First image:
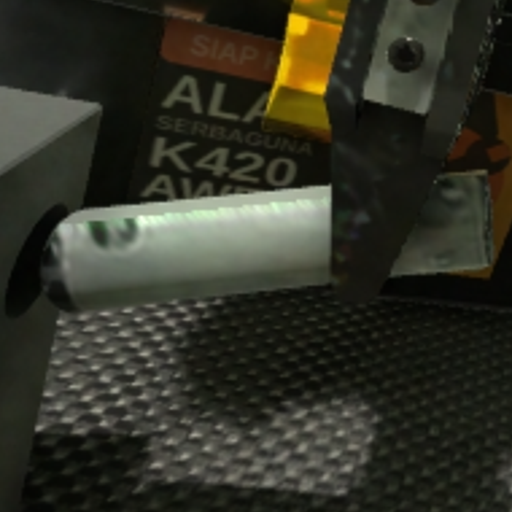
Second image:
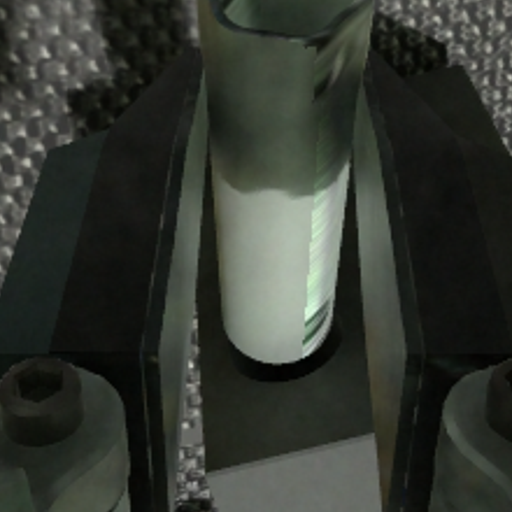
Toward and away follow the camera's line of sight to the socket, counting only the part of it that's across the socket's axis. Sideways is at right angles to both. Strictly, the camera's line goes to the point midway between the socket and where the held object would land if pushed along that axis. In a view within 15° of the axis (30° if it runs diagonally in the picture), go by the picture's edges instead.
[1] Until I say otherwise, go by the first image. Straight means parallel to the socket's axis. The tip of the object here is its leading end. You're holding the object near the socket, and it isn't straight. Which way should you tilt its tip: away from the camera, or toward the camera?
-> toward

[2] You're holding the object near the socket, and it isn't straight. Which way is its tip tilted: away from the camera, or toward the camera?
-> away

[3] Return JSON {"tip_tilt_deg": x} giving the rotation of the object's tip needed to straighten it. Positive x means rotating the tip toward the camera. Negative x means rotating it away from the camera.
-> {"tip_tilt_deg": 21}

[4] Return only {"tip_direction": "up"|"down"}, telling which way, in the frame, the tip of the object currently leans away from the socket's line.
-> {"tip_direction": "down"}
